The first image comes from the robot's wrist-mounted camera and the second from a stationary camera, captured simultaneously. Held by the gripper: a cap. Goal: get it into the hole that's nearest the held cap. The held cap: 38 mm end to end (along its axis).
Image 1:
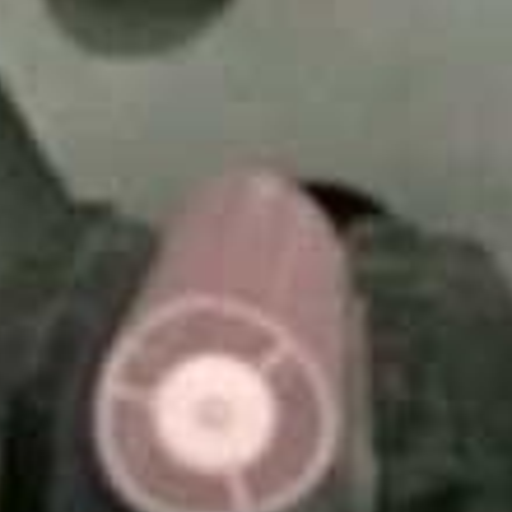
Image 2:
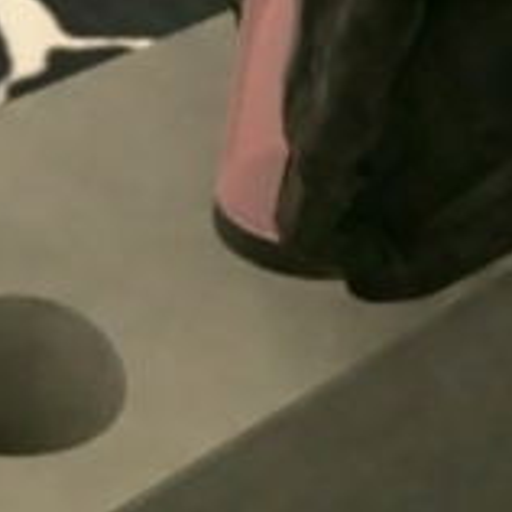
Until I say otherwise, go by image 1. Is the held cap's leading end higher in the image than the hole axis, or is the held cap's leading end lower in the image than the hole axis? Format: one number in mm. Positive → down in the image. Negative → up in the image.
-3.0

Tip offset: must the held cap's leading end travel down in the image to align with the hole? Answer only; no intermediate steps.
yes

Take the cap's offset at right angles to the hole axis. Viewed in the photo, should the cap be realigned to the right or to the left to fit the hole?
Right

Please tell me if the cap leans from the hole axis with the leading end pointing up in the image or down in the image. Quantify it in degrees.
0°

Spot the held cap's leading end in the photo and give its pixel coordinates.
x=252, y=258

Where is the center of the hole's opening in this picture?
x=326, y=280

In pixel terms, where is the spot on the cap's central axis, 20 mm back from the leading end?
x=234, y=329

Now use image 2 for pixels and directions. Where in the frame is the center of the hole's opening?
x=313, y=216

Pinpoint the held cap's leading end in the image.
x=302, y=192

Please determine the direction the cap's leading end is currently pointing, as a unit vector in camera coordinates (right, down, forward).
[-0.21, 0.86, 0.46]

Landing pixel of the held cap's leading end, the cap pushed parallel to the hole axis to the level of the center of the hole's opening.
x=288, y=264

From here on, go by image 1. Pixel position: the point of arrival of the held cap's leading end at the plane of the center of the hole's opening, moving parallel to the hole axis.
x=257, y=239

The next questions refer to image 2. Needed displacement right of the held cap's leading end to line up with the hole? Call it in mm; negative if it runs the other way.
1.0
